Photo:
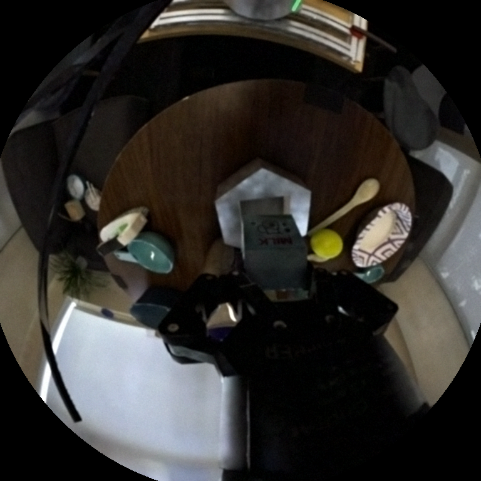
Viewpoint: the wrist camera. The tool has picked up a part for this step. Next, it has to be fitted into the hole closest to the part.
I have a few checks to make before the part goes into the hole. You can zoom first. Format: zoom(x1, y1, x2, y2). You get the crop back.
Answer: zoom(140, 160, 320, 340)
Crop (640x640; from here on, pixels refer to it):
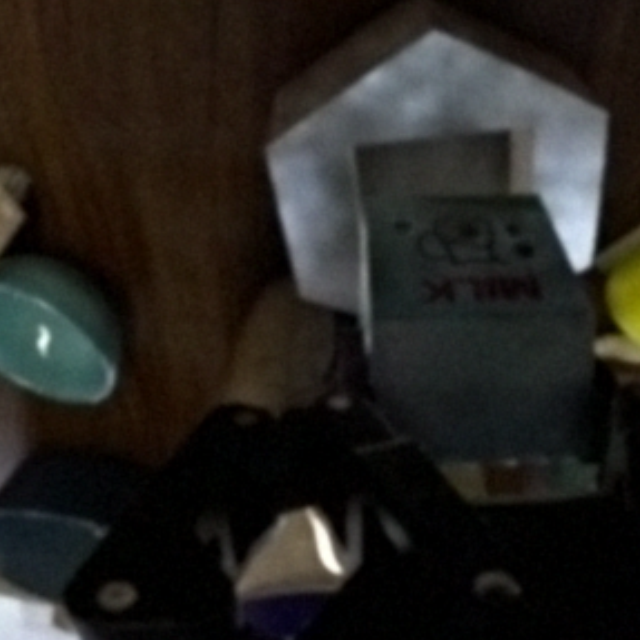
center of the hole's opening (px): [445, 211]
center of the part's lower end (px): [444, 260]
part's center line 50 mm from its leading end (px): [470, 382]
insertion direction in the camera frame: [-0.03, -0.66, 0.75]
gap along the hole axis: 19 mm
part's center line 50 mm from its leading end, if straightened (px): [471, 384]
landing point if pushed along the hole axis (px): [436, 225]

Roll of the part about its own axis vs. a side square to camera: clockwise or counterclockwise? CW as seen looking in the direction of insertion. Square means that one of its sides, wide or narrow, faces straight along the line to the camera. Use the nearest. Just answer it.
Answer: clockwise

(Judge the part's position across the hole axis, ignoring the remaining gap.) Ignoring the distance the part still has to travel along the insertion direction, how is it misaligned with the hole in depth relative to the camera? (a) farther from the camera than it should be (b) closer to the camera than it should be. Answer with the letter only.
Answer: a

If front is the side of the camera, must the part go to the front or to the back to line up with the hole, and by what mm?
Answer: To the front, 5 mm.

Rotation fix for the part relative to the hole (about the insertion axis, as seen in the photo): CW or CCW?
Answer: CCW
